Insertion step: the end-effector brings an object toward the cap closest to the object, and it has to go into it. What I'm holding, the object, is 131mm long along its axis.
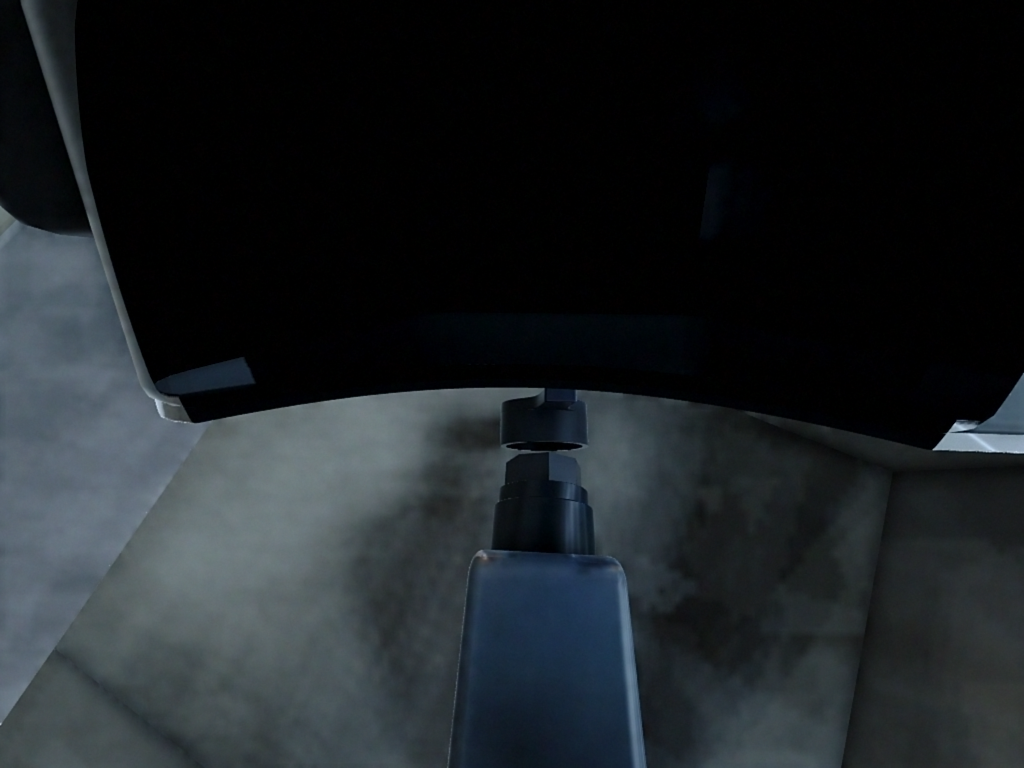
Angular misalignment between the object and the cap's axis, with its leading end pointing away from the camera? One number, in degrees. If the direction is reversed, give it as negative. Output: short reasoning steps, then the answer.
If it were straight, the object would be seen about 86° from end-on
It's seen about 71° from end-on
Its rear end leans 86 - 71 = 15° nearer to the camera, so its leading end points further from the camera
=> 15

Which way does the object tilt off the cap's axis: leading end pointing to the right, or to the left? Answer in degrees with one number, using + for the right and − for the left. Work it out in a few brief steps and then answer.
Leading end at [543, 465]
50 mm back along its center line: [542, 651]
If it were straight, that would be at [546, 638]
The difference has a component of 3.7 px to the left
At about 3.62 px/mm, that's 3.7 / 3.62 = 1.0 mm
Its rear end leans asin(1.0 / 50) = 1° that way, so its leading end points to the right
=> 1

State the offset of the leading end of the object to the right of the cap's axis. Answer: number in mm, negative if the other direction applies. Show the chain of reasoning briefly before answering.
Leading end at [543, 465], cap at [544, 446]
Gap along the axis ≈ 6.4 mm
Pushed straight in, it lands at [543, 446]
Its miss has a component of 0.9 px to the left
Scale that way ≈ 2.91 px/mm
Offset = 0.9 / 2.91 = 0.3 mm
=> -0.3
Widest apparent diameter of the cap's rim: 76 px
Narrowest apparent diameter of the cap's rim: 9 px
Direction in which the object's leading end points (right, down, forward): [0.05, -0.85, 0.53]
